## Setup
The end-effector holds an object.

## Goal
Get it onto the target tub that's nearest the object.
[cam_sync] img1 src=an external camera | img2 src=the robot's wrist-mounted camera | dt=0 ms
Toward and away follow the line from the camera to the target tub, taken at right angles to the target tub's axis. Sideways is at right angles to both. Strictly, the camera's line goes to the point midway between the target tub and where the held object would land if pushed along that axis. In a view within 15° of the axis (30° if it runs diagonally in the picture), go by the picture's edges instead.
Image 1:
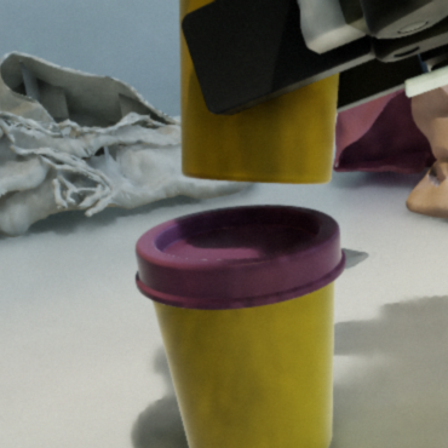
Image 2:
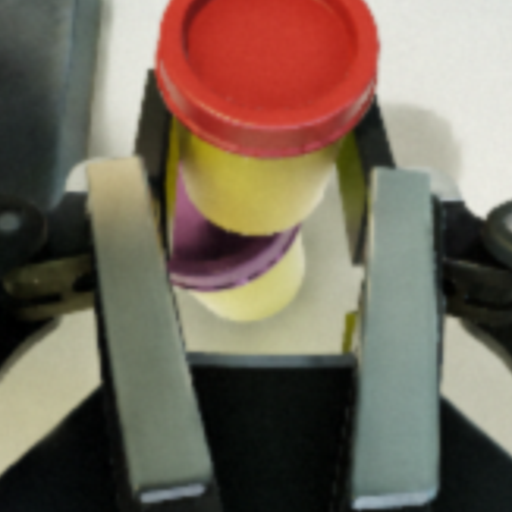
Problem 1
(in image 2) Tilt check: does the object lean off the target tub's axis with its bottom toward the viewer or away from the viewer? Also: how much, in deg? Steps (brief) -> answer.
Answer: Bottom at [254, 169]
50 mm back along its center line: [267, 53]
If it were straight, that would be at [206, 50]
The difference has a component of 24.2 px toward the viewer
At about 3.99 px/mm, that's 24.2 / 3.99 = 6.1 mm
Its top leans asin(6.1 / 50) = 7° that way, so its bottom points away from the viewer
So: away, 7°
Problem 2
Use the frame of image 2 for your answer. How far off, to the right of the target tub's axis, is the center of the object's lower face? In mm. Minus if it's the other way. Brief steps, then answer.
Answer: Bottom at [254, 169], target tub at [206, 192]
Gap along the axis ≈ 8.3 mm
Pushed straight on, it lands at [260, 184]
Its miss has a component of 52.7 px to the right
Scale that way ≈ 3.87 px/mm
Offset = 52.7 / 3.87 = 13.6 mm
So: +13.6
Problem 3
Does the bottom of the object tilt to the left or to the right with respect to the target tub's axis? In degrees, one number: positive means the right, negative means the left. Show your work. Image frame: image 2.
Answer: Bottom at [254, 169]
50 mm back along its center line: [267, 53]
If it were straight, that would be at [206, 50]
The difference has a component of 52.7 px to the right
At about 5.1 px/mm, that's 52.7 / 5.1 = 10.3 mm
Its top leans asin(10.3 / 50) = 12° that way, so its bottom points to the left
So: -12
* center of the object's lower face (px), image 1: [257, 180]
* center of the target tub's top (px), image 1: [238, 231]
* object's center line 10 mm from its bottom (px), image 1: [258, 138]
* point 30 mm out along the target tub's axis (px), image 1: [223, 99]
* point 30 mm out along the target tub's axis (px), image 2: [174, 134]
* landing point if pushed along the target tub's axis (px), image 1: [260, 213]
